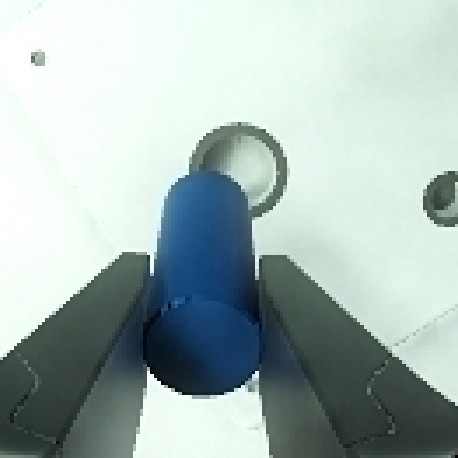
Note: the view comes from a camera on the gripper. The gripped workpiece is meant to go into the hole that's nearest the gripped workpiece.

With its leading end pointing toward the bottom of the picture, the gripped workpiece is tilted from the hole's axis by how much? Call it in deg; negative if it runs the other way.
-11.1

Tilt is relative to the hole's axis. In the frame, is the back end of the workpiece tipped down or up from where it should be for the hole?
down

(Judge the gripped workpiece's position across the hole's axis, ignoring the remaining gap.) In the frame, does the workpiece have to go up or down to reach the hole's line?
It has to go up in the frame.

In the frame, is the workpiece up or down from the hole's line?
It's down from the line in the frame.

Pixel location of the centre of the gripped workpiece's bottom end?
x=206, y=210

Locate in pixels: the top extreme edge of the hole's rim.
x=238, y=134

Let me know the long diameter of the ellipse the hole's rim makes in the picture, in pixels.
77 px

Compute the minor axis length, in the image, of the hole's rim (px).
76 px

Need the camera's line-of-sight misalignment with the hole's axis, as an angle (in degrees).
8.6 degrees

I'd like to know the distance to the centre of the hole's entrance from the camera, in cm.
18.6 cm

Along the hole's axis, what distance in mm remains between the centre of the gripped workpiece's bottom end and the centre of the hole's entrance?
Unclear from nearly end-on: about 20 to 39 mm. A side view would help.

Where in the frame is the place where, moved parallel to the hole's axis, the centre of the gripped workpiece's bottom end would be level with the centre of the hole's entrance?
x=207, y=183

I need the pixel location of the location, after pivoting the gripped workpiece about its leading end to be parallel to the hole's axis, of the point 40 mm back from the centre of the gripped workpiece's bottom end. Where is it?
x=203, y=265
